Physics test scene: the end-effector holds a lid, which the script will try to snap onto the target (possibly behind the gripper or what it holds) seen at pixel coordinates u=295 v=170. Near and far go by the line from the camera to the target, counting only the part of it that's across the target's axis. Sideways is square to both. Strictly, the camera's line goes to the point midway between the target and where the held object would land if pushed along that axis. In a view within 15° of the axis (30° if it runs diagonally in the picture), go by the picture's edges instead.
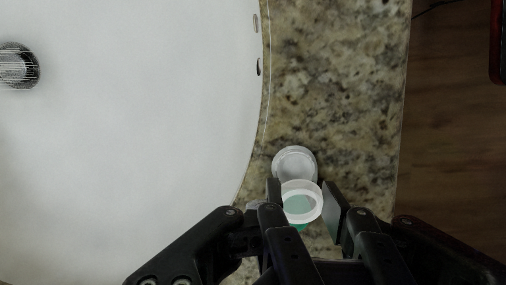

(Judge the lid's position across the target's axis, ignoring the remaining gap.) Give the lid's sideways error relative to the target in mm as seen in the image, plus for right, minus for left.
-4.4 mm

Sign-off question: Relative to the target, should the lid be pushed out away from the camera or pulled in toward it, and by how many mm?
In toward the camera, 13.7 mm

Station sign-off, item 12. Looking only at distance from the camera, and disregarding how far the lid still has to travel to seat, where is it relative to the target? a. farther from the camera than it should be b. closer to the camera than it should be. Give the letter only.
a

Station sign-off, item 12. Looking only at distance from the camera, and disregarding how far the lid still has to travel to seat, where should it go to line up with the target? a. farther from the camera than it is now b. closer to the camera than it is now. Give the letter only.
b

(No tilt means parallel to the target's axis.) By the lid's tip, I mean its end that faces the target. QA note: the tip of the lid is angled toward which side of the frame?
Right

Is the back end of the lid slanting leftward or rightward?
It slants leftward.

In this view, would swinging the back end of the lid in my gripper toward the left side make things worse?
Yes

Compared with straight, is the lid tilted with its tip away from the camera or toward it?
It's tilted with its tip toward the camera.
